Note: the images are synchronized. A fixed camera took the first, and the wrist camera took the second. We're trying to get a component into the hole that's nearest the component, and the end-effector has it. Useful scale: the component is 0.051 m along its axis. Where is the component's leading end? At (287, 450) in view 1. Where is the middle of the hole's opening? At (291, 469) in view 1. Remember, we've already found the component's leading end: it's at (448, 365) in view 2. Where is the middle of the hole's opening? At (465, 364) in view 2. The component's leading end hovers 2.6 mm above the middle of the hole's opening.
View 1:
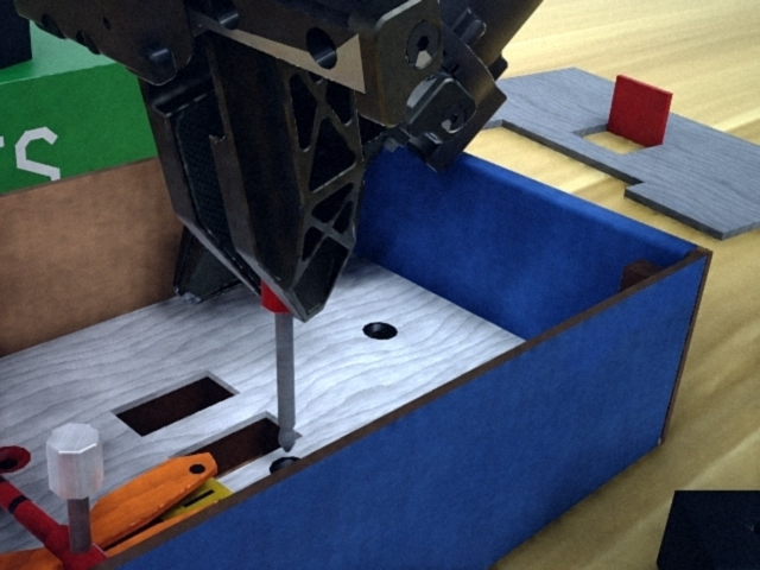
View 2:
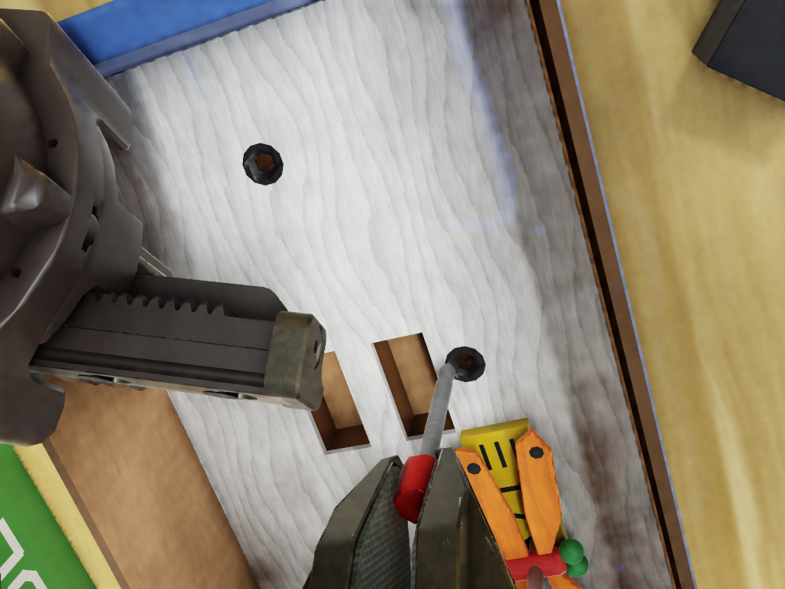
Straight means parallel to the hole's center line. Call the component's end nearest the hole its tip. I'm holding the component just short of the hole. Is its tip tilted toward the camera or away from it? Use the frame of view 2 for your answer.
Toward the camera.

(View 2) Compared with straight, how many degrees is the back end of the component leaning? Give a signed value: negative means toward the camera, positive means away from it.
+4°

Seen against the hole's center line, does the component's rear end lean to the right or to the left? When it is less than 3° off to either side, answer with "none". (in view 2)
none

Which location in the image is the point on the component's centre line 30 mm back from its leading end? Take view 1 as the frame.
(284, 343)

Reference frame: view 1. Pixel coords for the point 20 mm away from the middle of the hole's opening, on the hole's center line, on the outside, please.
(294, 398)

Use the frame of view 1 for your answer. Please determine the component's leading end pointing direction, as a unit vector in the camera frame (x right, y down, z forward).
[-0.02, 0.87, 0.50]

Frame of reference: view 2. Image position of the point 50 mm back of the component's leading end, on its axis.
(417, 504)

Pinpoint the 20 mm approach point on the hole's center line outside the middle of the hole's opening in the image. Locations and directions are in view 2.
(455, 406)

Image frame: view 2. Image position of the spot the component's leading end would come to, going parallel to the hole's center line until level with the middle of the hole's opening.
(449, 360)

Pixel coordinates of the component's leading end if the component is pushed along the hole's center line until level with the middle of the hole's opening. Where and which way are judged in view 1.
(287, 459)
